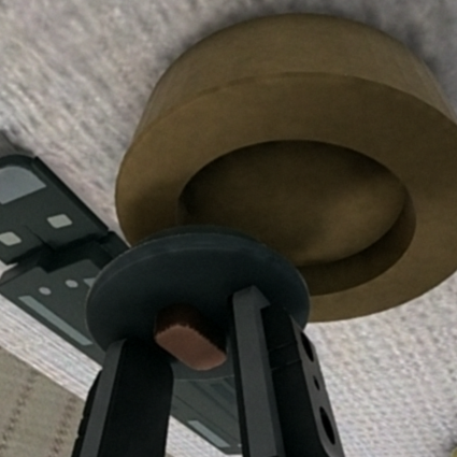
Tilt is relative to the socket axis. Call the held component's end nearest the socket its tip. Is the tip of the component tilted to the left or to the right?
The tip is tilted to the left.

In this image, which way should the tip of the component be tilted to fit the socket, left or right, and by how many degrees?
Right, 9 degrees

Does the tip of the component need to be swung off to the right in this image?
Yes.

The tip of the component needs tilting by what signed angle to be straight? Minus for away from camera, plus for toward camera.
+5°

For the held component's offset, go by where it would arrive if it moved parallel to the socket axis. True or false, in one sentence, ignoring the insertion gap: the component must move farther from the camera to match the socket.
False, it must not move farther from the camera.

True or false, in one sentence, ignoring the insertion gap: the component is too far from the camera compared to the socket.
True, it is too far from the camera.

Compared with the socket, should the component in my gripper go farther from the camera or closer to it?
It should go closer to the camera.

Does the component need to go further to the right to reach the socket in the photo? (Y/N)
Y

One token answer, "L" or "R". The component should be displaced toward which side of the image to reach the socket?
R

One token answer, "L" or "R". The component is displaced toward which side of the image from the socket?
L
